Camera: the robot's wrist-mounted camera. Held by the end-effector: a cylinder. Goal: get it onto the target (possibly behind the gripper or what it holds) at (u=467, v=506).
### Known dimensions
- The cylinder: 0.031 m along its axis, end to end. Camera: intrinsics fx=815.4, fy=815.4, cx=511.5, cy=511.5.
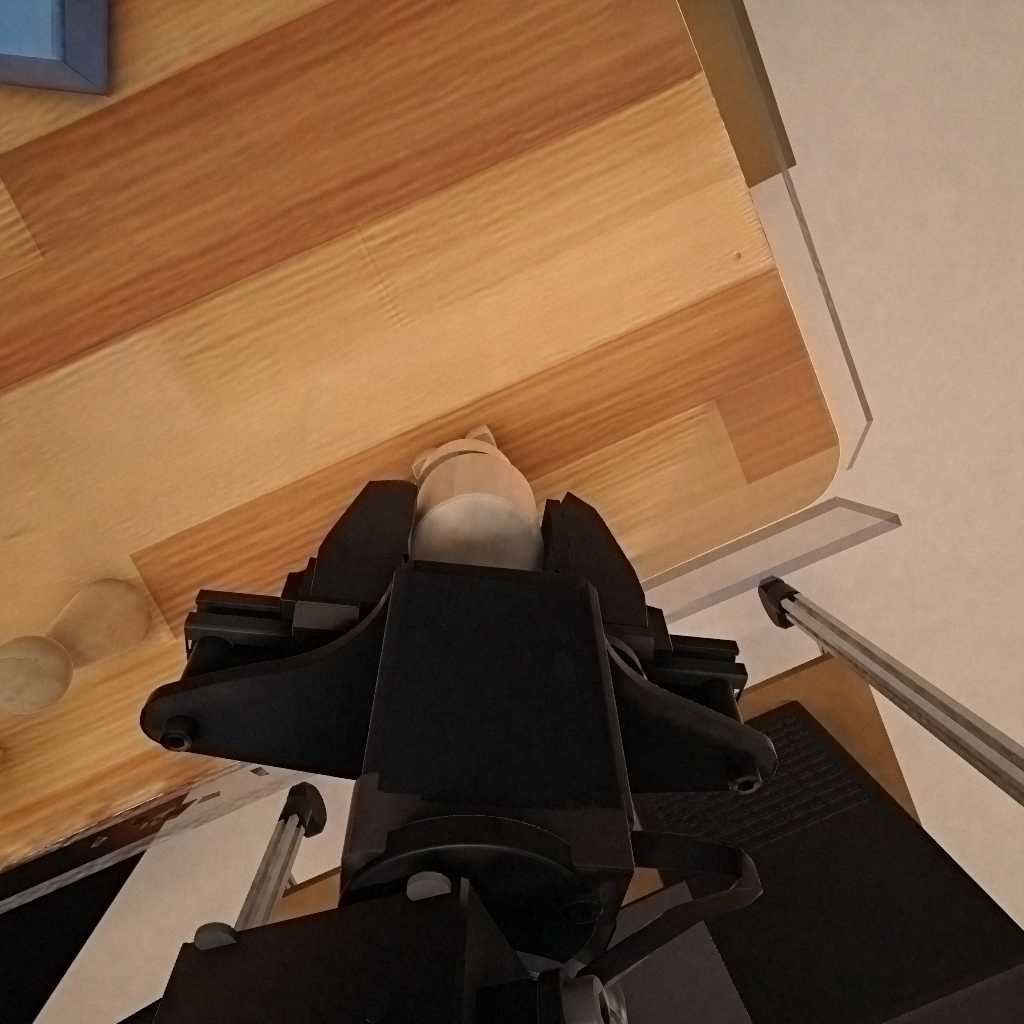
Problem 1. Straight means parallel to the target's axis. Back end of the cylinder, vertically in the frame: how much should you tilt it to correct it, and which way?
10°, up
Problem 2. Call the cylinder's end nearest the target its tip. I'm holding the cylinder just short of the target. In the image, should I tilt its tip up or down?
Down
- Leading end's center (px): (475, 508)
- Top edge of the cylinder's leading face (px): (475, 451)
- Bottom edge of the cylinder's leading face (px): (476, 562)
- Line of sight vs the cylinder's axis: 20 deg
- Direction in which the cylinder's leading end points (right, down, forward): [-0.05, -0.35, 0.94]
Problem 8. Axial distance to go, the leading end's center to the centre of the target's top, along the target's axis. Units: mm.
Hard to tell from nearly end-on: roughly 0 to 17 mm. A side view would settle it.
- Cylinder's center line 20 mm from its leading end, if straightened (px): (476, 523)
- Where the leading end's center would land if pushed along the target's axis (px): (475, 504)
